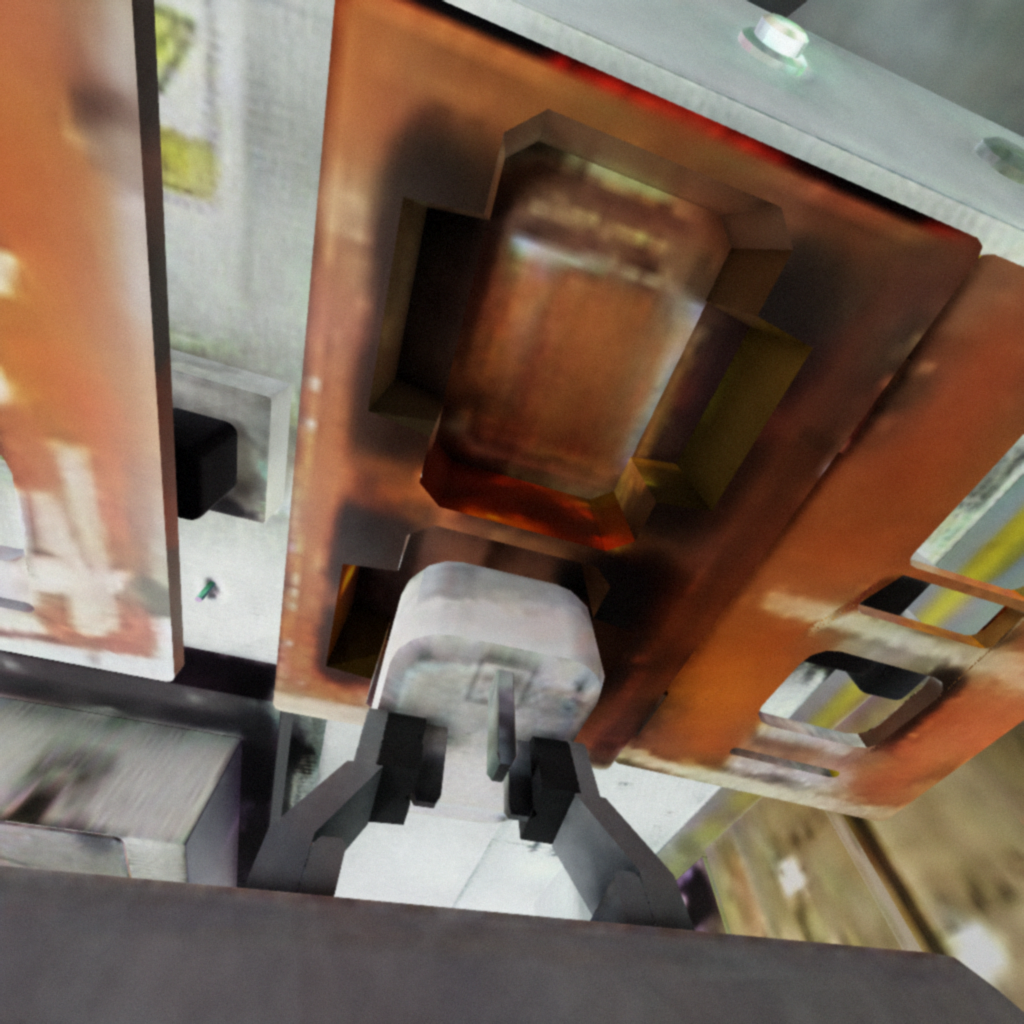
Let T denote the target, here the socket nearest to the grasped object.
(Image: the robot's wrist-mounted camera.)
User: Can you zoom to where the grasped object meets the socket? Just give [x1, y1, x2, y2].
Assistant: [300, 400, 890, 990]
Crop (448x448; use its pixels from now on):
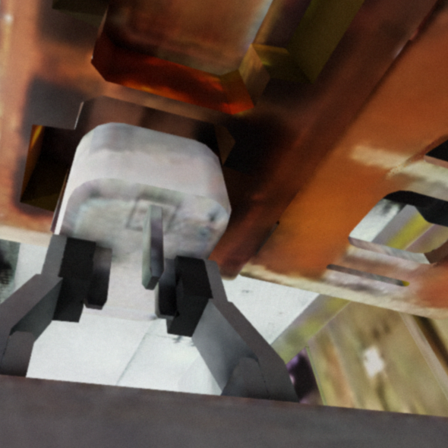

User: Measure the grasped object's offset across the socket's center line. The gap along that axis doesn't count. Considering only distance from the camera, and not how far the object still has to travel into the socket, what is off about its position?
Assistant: It is too far from the camera

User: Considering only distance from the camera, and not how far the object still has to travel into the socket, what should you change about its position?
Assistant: Move it closer to the camera

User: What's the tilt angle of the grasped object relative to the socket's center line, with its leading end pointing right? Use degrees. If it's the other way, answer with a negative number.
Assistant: -1
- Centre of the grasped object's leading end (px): [133, 197]
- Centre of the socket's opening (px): [134, 189]
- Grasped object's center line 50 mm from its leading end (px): [126, 325]
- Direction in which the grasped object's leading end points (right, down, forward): [-0.02, -0.50, 0.86]
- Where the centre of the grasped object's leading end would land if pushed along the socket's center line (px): [133, 195]
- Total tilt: 1°
